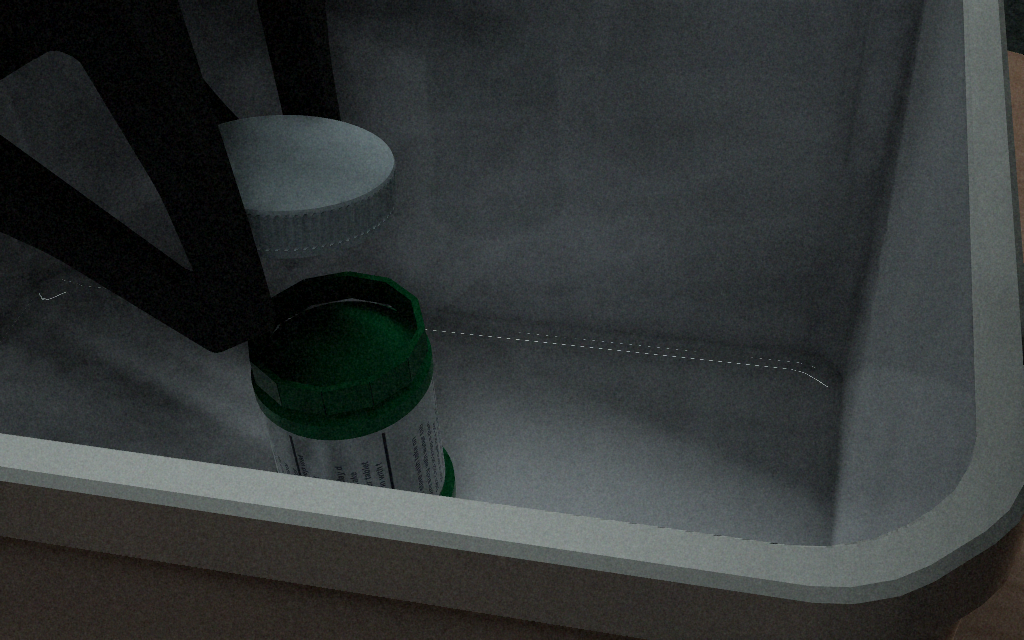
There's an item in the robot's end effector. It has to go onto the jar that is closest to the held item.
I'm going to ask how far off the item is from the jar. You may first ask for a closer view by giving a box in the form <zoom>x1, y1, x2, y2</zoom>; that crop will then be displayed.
<zoom>130, 40, 500, 410</zoom>
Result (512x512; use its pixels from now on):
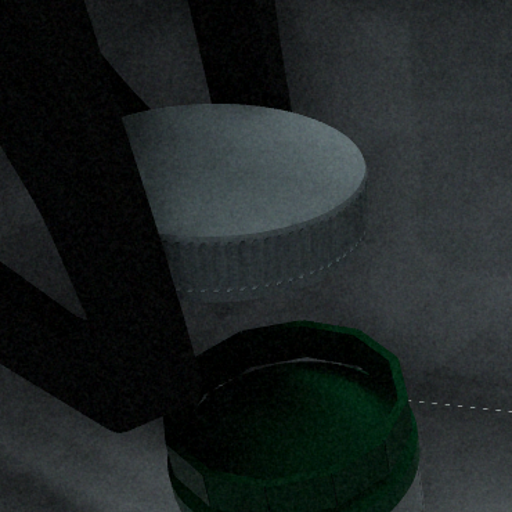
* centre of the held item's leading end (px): (215, 226)
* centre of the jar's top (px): (284, 399)
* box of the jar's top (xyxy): [162, 320, 406, 486]
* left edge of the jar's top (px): (160, 425)
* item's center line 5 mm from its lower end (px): (213, 193)
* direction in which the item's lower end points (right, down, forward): [-0.05, 0.84, 0.53]
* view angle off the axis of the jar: 49 deg
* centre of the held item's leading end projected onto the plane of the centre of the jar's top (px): (247, 377)
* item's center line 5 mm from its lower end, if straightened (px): (208, 196)
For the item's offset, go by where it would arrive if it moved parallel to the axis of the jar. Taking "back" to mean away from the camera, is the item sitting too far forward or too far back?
too far back
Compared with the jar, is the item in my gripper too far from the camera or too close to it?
It's too far from the camera.
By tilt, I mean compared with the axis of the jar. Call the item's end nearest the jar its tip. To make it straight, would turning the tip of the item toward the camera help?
No
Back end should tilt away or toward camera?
toward
